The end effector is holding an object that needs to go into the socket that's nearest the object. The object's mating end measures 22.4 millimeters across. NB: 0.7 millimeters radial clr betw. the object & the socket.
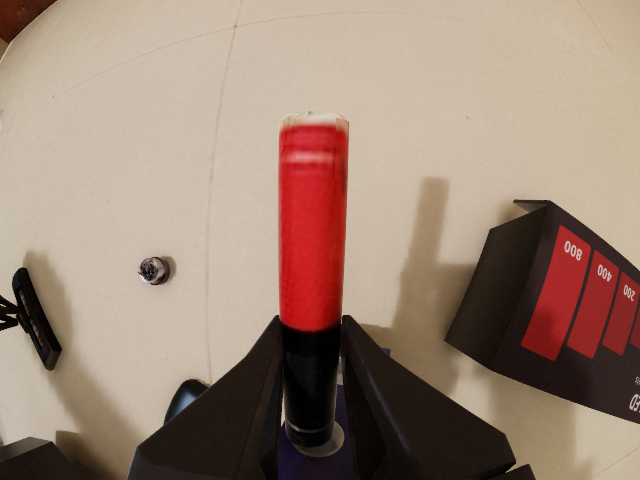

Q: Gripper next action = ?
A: Tilt the object's back end 4° right and 4° toward the camera, pivoting on its leading end. Shift the object 3.9 mm right. Then slide it straight in.
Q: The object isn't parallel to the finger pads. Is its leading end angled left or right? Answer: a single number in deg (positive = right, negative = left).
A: 0
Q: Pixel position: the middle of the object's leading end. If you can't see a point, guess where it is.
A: (309, 431)
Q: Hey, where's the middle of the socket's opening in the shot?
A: (317, 435)
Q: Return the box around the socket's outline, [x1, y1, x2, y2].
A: [292, 416, 341, 455]
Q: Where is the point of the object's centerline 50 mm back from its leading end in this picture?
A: (309, 349)
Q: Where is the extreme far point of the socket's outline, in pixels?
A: (319, 417)
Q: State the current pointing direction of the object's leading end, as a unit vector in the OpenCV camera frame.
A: [-0.02, 0.98, 0.22]
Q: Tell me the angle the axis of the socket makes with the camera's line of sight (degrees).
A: 34°
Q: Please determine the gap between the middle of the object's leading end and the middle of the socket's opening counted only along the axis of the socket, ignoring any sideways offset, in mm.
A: 2.8 mm
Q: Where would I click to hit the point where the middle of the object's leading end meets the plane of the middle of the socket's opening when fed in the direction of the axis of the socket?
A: (309, 434)
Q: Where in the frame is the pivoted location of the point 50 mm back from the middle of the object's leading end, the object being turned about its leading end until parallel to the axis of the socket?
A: (317, 356)
